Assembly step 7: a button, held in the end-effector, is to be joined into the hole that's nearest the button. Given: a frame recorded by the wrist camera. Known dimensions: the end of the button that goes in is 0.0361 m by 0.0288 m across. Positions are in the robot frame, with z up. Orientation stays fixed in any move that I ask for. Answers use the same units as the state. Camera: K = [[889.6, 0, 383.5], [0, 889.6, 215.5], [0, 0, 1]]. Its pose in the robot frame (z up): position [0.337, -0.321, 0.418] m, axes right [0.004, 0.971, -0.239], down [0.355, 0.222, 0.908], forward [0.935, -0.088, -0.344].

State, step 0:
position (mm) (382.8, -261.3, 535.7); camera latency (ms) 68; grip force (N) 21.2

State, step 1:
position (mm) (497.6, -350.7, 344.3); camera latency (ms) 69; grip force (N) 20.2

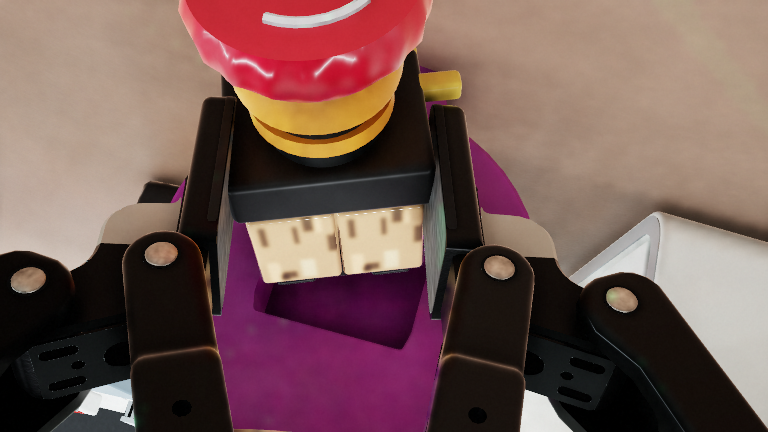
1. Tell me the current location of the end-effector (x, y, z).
(497.6, -350.7, 344.3)
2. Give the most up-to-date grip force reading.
20.2 N
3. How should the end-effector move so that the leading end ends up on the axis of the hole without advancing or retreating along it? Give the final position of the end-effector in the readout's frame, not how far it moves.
(497.6, -348.0, 350.7)
